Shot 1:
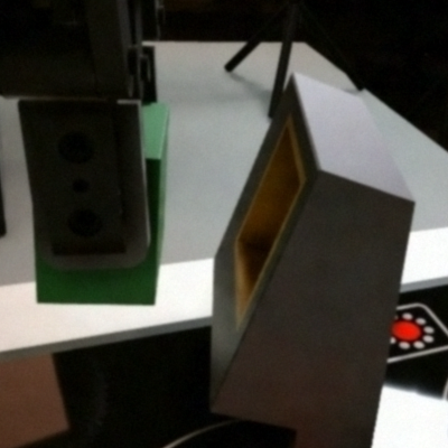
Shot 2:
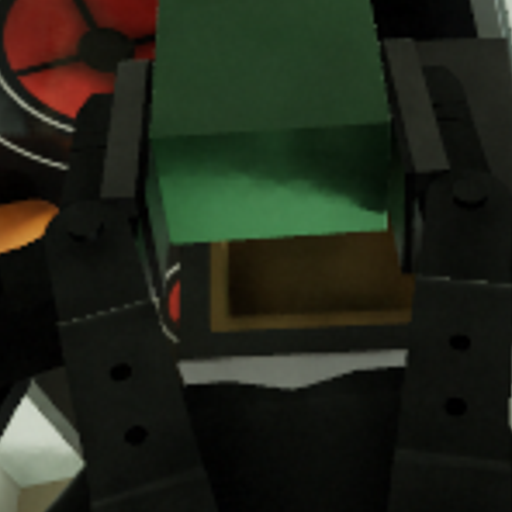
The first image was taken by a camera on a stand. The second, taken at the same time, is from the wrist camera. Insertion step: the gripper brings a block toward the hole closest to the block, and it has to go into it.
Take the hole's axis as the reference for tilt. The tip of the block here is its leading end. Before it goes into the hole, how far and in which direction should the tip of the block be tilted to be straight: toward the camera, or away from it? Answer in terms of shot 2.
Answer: 15.5° away from the camera
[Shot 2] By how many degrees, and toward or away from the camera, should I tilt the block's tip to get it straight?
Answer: 15.5 degrees, away from the camera.
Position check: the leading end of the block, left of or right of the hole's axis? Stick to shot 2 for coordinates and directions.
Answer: left
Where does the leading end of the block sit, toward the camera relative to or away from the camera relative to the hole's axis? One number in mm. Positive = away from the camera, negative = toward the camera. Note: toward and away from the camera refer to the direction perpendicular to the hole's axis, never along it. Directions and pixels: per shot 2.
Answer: 0
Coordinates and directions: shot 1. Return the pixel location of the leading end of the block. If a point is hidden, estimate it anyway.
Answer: (162, 200)
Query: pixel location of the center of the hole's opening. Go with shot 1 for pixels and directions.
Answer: (265, 216)
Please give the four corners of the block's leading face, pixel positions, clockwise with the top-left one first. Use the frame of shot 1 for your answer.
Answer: (169, 103), (164, 231), (155, 306), (160, 158)
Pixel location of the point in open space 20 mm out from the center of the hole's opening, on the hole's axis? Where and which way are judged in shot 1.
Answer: (193, 193)
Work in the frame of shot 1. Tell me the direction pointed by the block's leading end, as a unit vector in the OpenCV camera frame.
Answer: [0.97, 0.06, 0.25]
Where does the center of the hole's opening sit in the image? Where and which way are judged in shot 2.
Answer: (319, 220)
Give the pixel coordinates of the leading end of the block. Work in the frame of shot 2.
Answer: (274, 158)
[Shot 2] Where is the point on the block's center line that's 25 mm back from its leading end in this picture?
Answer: (266, 54)
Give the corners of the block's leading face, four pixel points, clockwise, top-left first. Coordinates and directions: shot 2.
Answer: (176, 95), (365, 83), (387, 230), (170, 245)
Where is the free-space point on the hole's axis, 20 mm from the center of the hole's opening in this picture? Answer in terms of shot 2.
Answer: (320, 175)
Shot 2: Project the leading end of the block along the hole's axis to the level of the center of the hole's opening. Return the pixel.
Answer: (278, 221)
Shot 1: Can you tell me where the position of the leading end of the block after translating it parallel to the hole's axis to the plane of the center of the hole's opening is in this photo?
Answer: (266, 231)
